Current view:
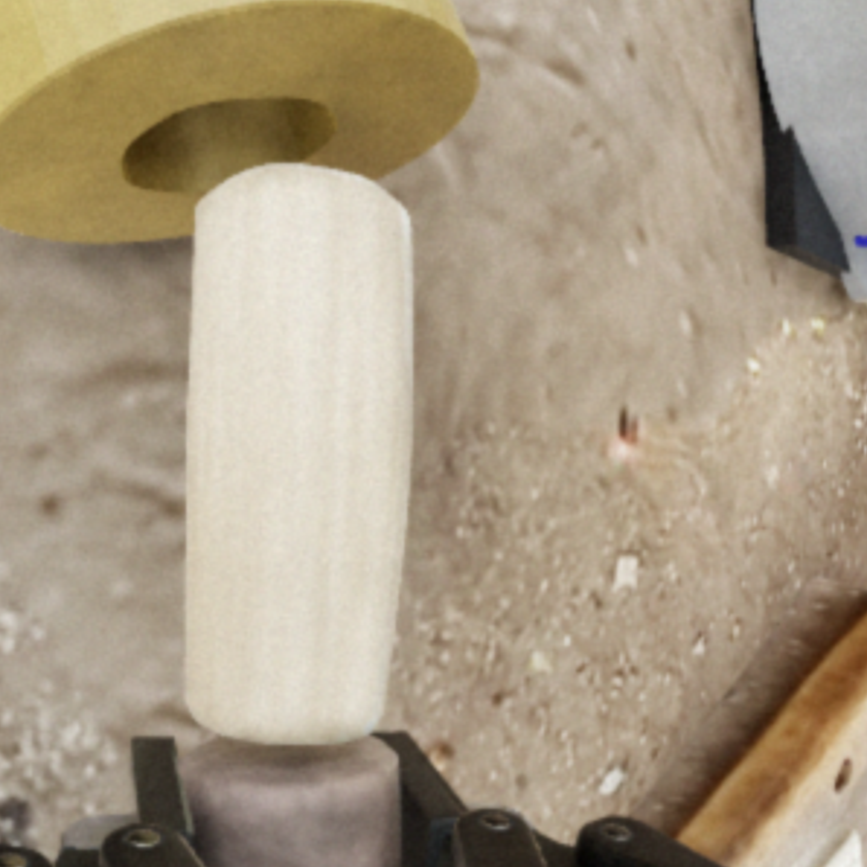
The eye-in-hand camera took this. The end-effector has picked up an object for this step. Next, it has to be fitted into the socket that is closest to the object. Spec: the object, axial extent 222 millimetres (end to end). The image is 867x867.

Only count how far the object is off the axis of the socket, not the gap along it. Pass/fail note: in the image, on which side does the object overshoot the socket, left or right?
Right
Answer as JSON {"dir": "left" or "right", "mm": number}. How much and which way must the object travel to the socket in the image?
{"dir": "left", "mm": 9}
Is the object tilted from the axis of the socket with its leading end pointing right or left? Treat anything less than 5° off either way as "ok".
right
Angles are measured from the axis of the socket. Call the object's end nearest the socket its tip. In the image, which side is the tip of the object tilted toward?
Right
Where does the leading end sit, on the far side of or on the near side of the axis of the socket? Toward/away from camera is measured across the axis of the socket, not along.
near side
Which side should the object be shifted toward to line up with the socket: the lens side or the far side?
the far side
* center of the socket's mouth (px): (228, 147)
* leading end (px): (294, 194)
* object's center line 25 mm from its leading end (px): (300, 330)
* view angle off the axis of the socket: 67°
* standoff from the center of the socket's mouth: 13 mm
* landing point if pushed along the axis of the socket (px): (274, 128)
